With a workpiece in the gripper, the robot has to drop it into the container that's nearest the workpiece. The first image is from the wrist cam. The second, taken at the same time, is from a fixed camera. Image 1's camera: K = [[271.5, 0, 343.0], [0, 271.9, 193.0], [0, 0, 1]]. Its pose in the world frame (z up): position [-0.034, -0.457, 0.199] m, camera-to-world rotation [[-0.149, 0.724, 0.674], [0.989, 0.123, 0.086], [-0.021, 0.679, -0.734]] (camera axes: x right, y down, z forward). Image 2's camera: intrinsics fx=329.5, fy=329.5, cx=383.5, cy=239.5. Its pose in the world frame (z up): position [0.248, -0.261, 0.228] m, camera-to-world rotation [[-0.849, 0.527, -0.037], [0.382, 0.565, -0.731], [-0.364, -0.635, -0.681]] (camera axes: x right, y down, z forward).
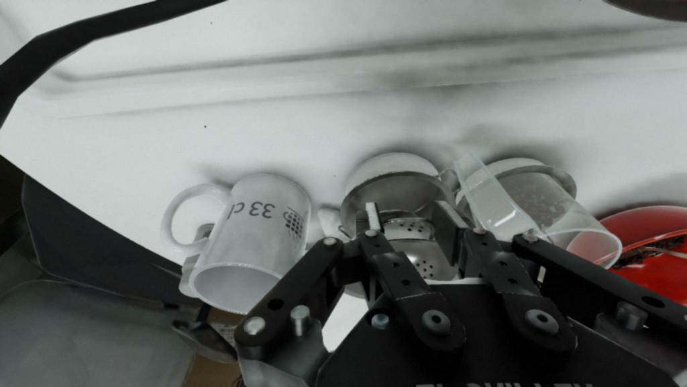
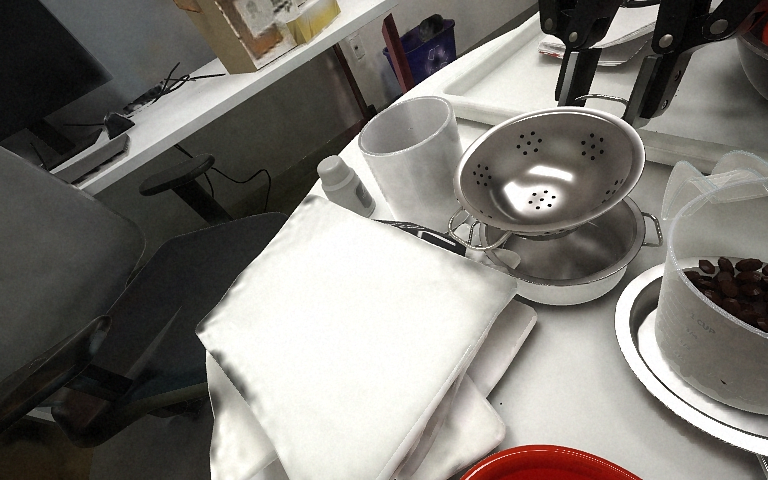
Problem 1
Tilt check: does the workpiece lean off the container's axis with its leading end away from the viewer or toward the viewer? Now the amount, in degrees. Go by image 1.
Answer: toward, 5.7 deg
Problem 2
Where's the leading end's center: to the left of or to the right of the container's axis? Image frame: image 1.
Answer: left
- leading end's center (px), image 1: [390, 230]
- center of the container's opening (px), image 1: [396, 216]
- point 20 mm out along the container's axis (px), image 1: [399, 234]
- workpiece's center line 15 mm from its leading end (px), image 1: [392, 246]
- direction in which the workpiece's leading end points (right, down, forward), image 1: [0.00, -0.75, 0.66]
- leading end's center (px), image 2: [542, 206]
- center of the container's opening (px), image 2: [553, 224]
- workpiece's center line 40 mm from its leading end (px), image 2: [536, 163]
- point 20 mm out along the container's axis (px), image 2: [553, 203]
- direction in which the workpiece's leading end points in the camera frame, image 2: [0.43, 0.56, 0.71]
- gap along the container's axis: 15 mm
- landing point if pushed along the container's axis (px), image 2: [543, 221]
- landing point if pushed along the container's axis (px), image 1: [388, 217]
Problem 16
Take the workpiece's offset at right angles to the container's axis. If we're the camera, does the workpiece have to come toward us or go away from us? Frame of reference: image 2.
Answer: toward us
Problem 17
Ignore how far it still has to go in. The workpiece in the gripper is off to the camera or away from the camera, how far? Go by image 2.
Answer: Away from the camera, 3 mm.
